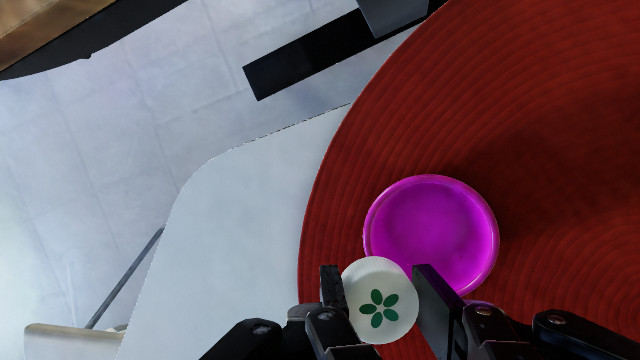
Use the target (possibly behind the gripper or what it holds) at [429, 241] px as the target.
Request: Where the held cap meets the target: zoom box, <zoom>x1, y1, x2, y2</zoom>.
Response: <zoom>250, 0, 610, 360</zoom>
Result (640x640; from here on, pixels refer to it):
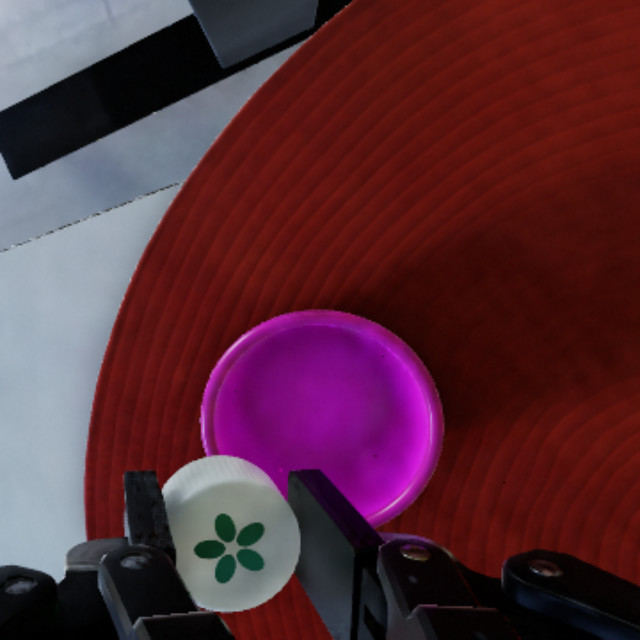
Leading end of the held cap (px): (217, 516)
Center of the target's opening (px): (318, 428)
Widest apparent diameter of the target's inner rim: 220 px
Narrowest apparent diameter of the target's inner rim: 203 px
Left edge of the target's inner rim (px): (211, 420)
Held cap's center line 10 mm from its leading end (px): (226, 535)
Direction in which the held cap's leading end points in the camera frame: [-0.07, -0.15, 0.99]
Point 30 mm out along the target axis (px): (324, 472)
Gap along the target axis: 26.0 mm
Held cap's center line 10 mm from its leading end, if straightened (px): (213, 536)
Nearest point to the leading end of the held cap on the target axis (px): (323, 465)
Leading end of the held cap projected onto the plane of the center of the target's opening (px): (226, 474)
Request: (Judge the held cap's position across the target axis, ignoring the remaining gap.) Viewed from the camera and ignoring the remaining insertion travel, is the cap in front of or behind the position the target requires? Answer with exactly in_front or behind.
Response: behind
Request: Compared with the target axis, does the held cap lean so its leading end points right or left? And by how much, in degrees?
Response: 15.6 deg left
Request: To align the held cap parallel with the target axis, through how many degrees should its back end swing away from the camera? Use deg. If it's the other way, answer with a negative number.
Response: +1.9
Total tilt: 15.7 deg
